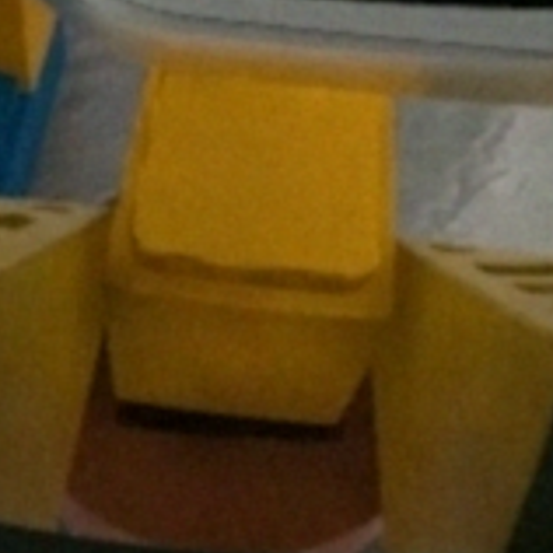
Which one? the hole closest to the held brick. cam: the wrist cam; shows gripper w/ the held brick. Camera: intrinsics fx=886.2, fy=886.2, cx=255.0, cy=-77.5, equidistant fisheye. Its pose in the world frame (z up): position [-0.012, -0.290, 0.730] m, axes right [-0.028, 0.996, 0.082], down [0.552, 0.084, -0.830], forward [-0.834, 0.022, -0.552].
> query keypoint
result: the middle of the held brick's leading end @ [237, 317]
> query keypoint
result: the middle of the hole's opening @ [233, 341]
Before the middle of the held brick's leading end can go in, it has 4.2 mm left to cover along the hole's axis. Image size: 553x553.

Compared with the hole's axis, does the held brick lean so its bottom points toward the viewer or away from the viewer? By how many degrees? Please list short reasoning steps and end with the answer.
If it were straight, the held brick would be seen about 31° from end-on
It's seen about 24° from end-on
Its upper end leans 31 - 24 = 7° toward the viewer, so its bottom points away from the viewer
Final answer: 7° away
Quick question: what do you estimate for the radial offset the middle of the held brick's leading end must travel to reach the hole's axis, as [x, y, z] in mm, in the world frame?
[2.0, -0.2, 0.0]
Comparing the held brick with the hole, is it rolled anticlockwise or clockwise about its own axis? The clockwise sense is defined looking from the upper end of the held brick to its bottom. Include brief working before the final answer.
Across its bottom, its midline runs from [133, 302] to [341, 328]
Matched to the hole, that would run from [133, 308] to [341, 323]
So it's rolled about 3° clockwise
Final answer: Clockwise
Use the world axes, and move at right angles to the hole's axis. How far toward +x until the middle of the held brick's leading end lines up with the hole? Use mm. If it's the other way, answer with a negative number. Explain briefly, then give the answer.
Move to the right ≈ -0.1 mm, along [0.07, 1.00, 0.00]
Move away from the viewer ≈ -2.0 mm, along [-1.00, 0.07, 0.00]
x: -0.1 × 0.07 + -2.0 × -1.0 = 2.0 mm
Final answer: 2.0
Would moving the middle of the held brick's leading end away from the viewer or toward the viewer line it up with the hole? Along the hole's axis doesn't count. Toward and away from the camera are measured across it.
Toward
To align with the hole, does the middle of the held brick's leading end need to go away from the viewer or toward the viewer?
Toward
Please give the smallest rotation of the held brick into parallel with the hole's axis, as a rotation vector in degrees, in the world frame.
[0, -7, 0]
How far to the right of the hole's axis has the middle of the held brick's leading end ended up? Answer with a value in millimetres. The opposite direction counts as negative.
0.1
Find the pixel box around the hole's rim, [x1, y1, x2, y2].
[114, 248, 342, 441]
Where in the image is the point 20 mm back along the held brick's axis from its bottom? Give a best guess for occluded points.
[247, 257]
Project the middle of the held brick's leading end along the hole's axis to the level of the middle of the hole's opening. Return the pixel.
[235, 330]
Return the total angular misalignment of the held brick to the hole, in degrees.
7
